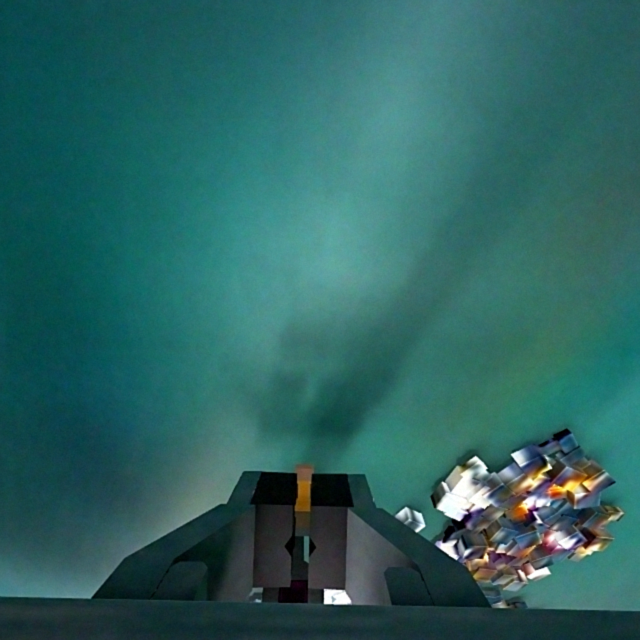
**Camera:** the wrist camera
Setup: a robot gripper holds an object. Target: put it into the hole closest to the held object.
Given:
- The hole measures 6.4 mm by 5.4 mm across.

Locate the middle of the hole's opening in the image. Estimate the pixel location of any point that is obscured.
[293, 595]
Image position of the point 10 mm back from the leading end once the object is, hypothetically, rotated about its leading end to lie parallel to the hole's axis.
[304, 506]
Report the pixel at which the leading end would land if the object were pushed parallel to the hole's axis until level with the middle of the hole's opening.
[301, 554]
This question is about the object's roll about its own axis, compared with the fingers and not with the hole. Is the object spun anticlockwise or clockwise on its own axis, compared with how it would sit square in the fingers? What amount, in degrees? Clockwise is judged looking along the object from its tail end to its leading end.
Clockwise, 0.2 degrees
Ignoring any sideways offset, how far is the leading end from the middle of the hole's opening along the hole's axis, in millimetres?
12.1 mm
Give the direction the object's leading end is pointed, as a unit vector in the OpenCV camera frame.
[-0.03, 1.00, 0.06]
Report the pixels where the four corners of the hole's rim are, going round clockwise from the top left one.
[281, 582], [305, 582], [305, 609], [279, 609]
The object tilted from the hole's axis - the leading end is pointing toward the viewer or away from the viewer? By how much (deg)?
Toward, 22.4 degrees
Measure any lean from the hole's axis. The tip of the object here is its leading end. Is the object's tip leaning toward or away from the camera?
It's leaning toward the camera.
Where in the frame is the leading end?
[302, 529]
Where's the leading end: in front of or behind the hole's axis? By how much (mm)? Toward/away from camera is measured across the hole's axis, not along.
Behind, 9.1 mm
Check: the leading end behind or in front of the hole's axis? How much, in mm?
Behind, 9.1 mm
